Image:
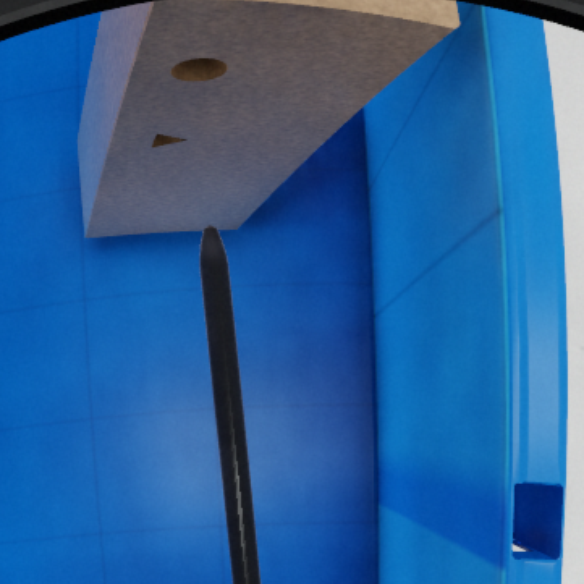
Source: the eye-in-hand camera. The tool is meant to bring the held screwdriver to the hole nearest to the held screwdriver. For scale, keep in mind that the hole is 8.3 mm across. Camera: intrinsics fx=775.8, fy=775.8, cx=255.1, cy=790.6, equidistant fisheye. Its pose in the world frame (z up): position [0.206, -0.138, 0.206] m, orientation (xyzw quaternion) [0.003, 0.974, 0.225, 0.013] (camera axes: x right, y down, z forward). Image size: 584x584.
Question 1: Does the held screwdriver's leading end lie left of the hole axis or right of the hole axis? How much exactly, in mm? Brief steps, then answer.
Leading end at (209, 226), hole at (199, 70)
Gap along the axis ≈ 27.3 mm
Pushed straight in, it lands at (195, 70)
Its miss has a component of 3.8 px left
Scale that way ≈ 6.9 px/mm
Offset = 3.8 / 6.9 = 0.6 mm
=> left, 0.6 mm
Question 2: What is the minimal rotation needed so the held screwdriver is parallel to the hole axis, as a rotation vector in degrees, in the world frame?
[-3, 0, -1]
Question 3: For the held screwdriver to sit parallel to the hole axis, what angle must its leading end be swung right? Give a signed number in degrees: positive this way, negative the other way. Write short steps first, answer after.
Leading end at (209, 226)
30 mm back along its center line: (230, 420)
If it were straight, that would be at (227, 421)
The difference has a component of 2.7 px right
At about 7.02 px/mm, that's 2.7 / 7.02 = 0.4 mm
Its rear end leans asin(0.4 / 30) = 1° that way, so its leading end points left
=> +1
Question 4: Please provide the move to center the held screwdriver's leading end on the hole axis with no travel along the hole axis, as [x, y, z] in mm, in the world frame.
[-0.5, 0.0, -0.1]
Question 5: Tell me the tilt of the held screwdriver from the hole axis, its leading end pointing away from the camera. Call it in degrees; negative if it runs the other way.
+3
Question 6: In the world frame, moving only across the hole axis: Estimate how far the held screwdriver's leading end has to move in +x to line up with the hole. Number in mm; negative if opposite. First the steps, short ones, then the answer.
Move right ≈ 0.6 mm, along [-1.00, -0.07, -0.06]
Move away from the camera ≈ 0.1 mm, along [0.06, 0.00, -1.00]
x: 0.6 × -1.0 + 0.1 × 0.06 = -0.6 mm
=> -0.6
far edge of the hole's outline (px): (200, 81)
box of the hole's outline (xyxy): [170, 58, 227, 81]
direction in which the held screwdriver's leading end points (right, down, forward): [-0.10, -0.92, -0.38]
